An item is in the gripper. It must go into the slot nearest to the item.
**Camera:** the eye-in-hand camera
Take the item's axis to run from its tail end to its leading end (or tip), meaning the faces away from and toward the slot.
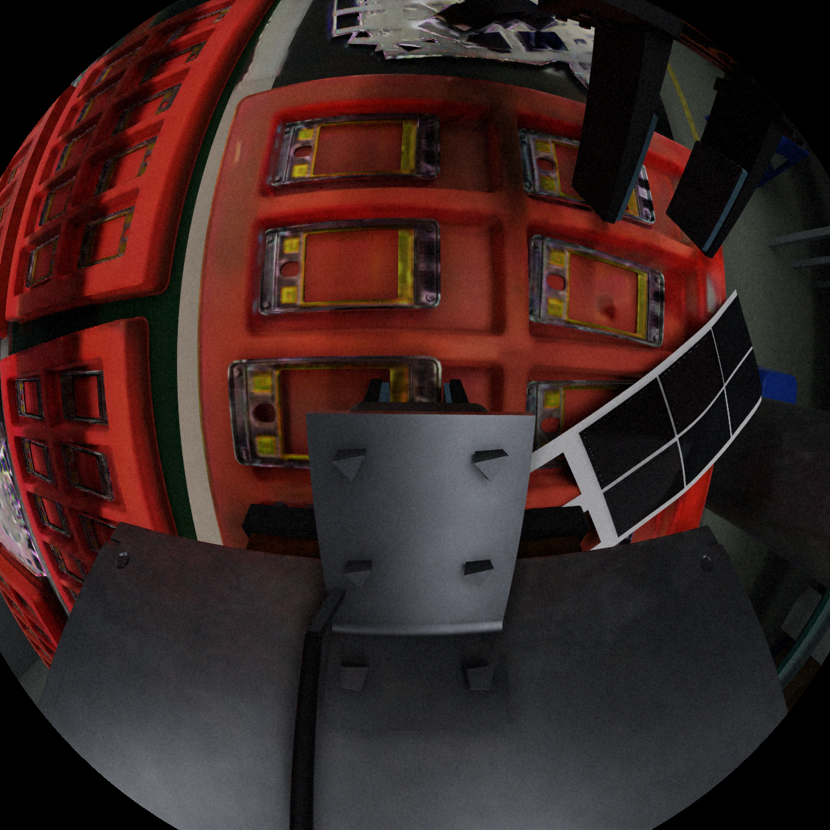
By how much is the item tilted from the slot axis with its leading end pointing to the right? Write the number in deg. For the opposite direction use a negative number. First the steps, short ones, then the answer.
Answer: Leading end at (329, 413)
10 mm back along its center line: (323, 417)
If it were straight, that would be at (323, 417)
The difference has a component of 0.2 px to the left
At about 2.36 px/mm, that's 0.2 / 2.36 = 0.1 mm
Its tail end leans asin(0.1 / 10) = 1° that way, so its leading end points to the right
Answer: +1
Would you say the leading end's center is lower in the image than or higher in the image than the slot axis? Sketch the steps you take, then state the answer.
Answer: Leading end at (329, 413), slot at (369, 426)
Gap along the axis ≈ 14.8 mm
Pushed straight in, it lands at (336, 407)
Its miss has a component of 18.6 px toward the top of the picture
Scale that way ≈ 2.07 px/mm
Offset = 18.6 / 2.07 = 9.0 mm
Answer: Higher
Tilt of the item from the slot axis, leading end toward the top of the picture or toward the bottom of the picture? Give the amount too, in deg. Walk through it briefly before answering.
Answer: Leading end at (329, 413)
10 mm back along its center line: (323, 417)
If it were straight, that would be at (323, 417)
The difference has a component of 0.0 px toward the top of the picture
At about 2.44 px/mm, that's 0.0 / 2.44 = 0.0 mm
Its tail end leans asin(0.0 / 10) = 0° that way
Answer: 0°
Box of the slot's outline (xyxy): [245, 359, 504, 489]
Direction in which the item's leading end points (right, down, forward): [0.00, -0.18, 0.98]
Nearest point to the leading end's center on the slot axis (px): (365, 433)
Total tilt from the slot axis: 0°
